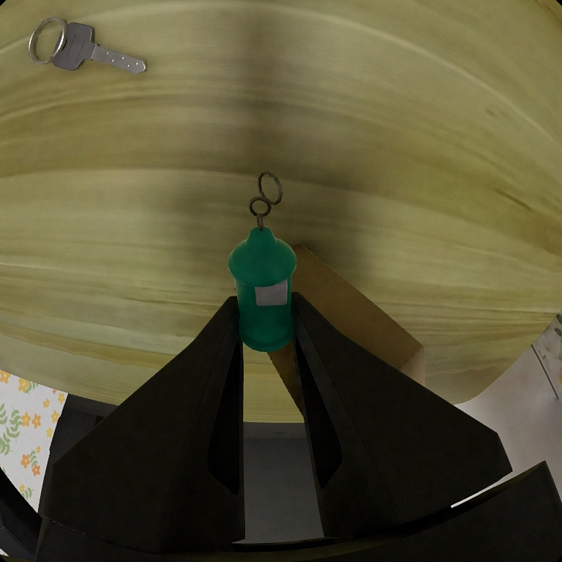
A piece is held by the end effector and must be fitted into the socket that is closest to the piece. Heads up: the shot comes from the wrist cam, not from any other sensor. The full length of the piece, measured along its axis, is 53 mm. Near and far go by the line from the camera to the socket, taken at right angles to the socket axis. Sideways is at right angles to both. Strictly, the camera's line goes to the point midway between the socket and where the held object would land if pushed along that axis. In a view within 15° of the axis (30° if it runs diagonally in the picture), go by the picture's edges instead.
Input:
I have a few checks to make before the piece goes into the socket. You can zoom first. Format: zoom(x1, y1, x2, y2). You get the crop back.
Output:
zoom(20, 180, 360, 520)
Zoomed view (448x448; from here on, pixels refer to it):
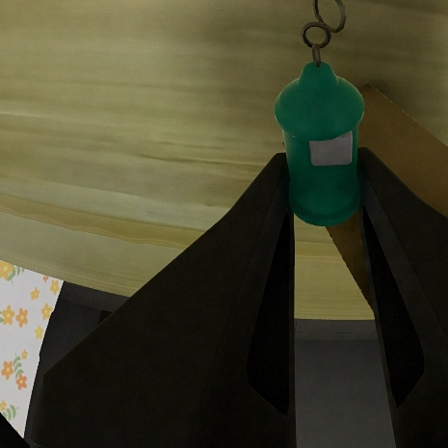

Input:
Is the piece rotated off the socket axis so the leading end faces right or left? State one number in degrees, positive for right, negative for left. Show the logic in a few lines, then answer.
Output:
Leading end at [324, 196]
50 mm back along its center line: [314, 15]
If it were straight, that would be at [202, 40]
The difference has a component of 103.1 px right
At about 5.71 px/mm, that's 103.1 / 5.71 = 18.1 mm
Its tail end leans asin(18.1 / 50) = 21° that way, so its leading end points left
Answer: -21

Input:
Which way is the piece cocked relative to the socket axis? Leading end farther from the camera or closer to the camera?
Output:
Farther

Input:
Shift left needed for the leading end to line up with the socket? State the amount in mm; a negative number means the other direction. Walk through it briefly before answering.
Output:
Leading end at [324, 196], socket at [394, 225]
Gap along the axis ≈ 21.8 mm
Pushed straight in, it lands at [358, 236]
Its miss has a component of 35.4 px left
Scale that way ≈ 3.36 px/mm
Offset = 35.4 / 3.36 = 10.5 mm
Answer: -10.5
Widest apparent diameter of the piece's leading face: 73 px
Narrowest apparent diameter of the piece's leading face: 59 px
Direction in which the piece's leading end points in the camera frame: [0.00, 0.72, 0.70]
